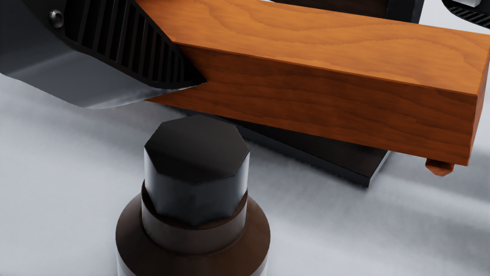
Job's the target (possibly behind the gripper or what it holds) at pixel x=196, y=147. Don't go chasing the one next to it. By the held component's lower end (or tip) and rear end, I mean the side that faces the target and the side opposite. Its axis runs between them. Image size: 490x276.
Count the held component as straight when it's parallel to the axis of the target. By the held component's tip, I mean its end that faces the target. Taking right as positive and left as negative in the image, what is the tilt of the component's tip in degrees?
11°
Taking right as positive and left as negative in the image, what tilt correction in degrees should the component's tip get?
-11°
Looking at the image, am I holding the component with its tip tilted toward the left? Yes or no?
No
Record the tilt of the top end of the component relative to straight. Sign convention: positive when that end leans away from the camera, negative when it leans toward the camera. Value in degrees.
-7°
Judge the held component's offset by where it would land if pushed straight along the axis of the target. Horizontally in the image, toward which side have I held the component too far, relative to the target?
The left.
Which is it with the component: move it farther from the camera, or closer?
Move it farther from the camera, 1.7 mm.
